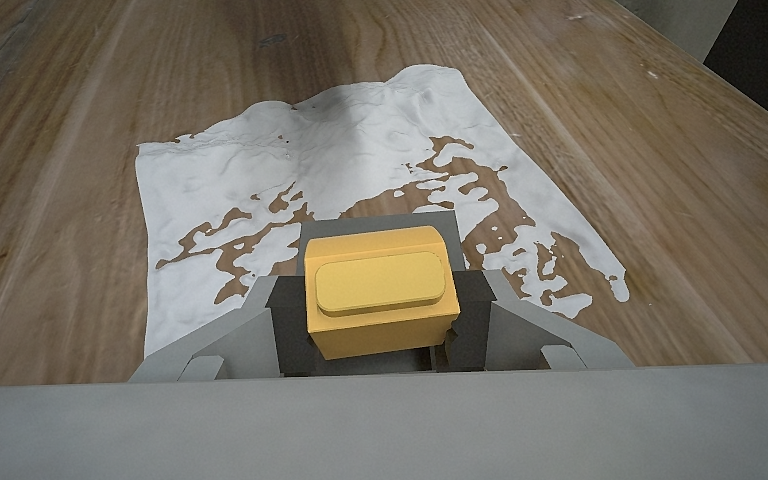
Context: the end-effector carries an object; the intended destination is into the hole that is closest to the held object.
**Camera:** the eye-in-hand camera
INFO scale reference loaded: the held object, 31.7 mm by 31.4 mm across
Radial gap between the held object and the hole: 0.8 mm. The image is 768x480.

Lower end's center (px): [377, 296]
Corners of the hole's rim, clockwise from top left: [318, 273], [424, 266], [436, 370], [310, 378]
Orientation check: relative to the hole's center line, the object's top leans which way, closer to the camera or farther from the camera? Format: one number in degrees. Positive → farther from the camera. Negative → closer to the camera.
-12
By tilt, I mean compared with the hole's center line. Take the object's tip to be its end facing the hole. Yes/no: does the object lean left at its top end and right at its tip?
no
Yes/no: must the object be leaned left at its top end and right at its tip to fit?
yes
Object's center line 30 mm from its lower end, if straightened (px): [365, 229]
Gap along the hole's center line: 4.0 mm
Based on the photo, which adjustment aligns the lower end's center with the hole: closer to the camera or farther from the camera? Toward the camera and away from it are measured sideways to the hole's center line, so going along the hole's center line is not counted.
Closer
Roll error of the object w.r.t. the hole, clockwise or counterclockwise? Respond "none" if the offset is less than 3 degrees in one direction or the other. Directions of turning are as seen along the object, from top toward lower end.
Counterclockwise
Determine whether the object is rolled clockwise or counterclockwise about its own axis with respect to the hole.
Counterclockwise
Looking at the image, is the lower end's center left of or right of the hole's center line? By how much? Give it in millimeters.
Right, 2.5 mm
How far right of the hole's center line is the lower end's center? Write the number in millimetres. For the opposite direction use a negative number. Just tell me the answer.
2.5
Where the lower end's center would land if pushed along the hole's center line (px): [378, 303]
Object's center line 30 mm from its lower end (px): [375, 251]
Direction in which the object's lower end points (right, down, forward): [0.00, 0.46, 0.89]
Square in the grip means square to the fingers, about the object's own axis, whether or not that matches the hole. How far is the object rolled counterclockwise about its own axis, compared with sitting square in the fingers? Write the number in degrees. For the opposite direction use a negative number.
6
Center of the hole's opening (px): [372, 317]
